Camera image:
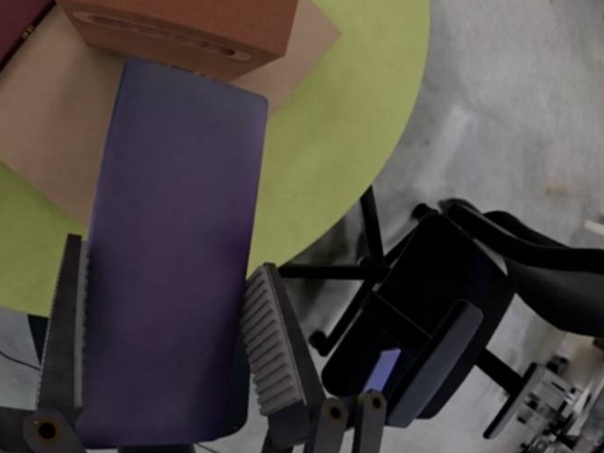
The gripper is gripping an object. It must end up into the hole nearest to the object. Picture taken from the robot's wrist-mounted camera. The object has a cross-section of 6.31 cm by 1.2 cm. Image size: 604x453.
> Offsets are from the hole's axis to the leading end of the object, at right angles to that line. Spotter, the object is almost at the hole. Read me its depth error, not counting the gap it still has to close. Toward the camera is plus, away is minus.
+3 mm

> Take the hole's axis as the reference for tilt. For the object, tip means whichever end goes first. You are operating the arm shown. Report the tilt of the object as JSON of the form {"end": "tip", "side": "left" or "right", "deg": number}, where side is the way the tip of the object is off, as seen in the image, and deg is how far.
{"end": "tip", "side": "left", "deg": 3}

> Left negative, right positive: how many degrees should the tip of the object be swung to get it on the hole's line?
3°

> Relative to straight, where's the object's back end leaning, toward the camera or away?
It's leaning toward the camera.

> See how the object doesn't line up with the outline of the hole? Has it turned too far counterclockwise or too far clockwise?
clockwise

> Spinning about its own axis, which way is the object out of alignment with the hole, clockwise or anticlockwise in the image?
It's out clockwise.

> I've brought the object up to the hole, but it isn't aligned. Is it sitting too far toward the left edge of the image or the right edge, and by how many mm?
The right edge, 20 mm
